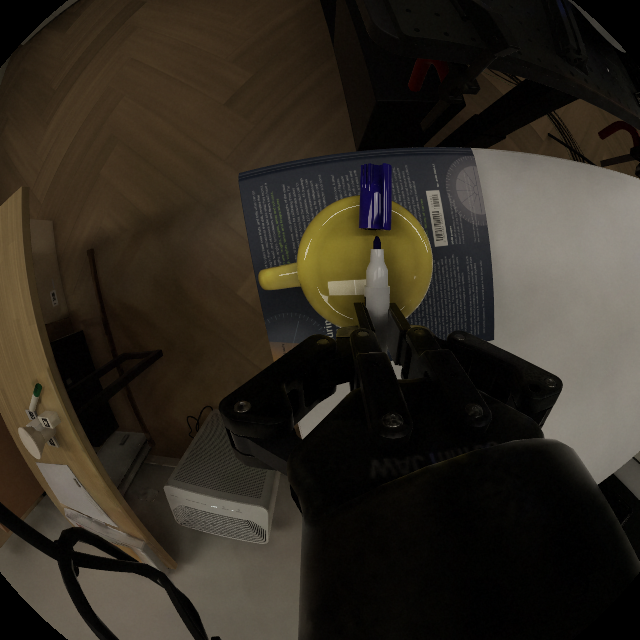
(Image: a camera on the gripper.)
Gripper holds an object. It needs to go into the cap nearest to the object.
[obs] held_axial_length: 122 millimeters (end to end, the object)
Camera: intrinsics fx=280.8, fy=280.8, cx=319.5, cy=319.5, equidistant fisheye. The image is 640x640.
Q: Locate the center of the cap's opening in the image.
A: (372, 229)

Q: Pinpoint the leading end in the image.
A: (377, 235)

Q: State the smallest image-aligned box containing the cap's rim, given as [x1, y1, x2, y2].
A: [360, 228, 383, 230]

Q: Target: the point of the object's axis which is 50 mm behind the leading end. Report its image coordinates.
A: (376, 322)

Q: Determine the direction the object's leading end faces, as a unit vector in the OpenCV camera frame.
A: [-0.02, -0.97, -0.25]

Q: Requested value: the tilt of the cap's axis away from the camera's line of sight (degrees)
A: 86°

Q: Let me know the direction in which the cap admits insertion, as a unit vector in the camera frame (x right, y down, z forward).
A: [0.03, -0.96, -0.26]

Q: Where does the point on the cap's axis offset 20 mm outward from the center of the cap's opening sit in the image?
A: (370, 263)

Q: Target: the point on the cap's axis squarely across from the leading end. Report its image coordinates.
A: (372, 235)

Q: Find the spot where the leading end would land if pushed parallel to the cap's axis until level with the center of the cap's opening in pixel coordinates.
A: (377, 229)

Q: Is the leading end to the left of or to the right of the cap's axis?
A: right

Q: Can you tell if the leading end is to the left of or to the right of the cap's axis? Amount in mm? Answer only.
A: right, 2.9 mm

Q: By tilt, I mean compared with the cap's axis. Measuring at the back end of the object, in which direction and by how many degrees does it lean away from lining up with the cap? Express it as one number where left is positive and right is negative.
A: -3°
